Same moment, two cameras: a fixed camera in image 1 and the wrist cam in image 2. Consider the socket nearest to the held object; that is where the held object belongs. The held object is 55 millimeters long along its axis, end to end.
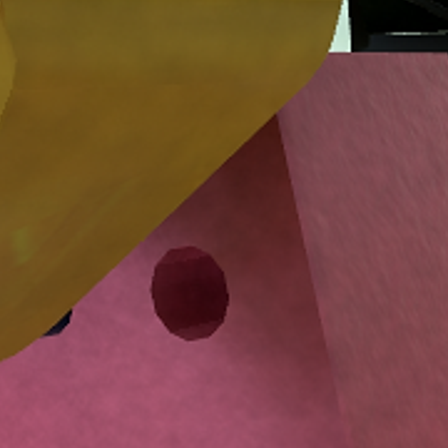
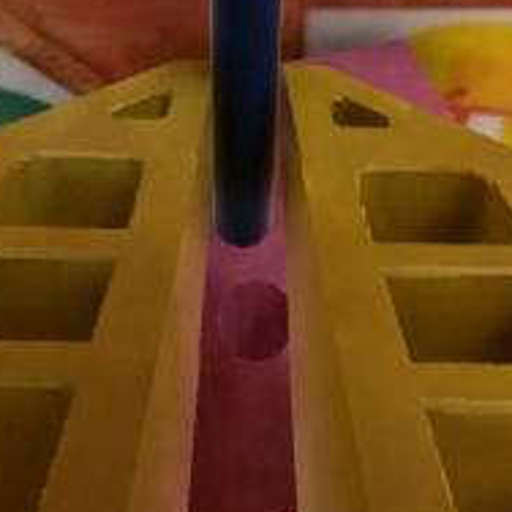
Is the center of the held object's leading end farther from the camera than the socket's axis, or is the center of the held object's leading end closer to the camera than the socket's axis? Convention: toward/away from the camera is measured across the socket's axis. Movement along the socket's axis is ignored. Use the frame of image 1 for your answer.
closer
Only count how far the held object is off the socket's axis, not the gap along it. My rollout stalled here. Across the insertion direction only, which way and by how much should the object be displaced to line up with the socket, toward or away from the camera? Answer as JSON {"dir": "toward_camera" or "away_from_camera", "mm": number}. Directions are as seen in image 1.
{"dir": "away_from_camera", "mm": 3}
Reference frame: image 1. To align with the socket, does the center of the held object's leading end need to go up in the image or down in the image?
down
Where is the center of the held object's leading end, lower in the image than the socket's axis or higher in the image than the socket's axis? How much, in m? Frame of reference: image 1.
higher, 0.002 m
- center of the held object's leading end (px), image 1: (49, 299)
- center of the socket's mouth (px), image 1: (188, 293)
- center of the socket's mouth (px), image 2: (255, 318)
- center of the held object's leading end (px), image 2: (242, 220)
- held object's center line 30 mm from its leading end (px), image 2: (245, 44)
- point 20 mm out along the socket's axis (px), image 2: (258, 221)
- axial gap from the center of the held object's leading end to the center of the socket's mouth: 0.024 m
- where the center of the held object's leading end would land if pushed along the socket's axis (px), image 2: (241, 340)
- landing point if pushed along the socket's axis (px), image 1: (203, 269)
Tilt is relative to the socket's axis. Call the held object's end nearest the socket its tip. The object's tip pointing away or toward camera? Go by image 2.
away
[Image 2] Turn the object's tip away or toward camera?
toward
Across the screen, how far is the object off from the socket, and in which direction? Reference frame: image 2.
2 mm to the left
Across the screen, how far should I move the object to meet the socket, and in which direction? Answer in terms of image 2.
2 mm to the right
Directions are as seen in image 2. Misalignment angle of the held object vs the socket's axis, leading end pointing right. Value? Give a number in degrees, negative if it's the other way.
0
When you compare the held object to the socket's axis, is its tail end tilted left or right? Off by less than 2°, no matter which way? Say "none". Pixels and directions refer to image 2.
none
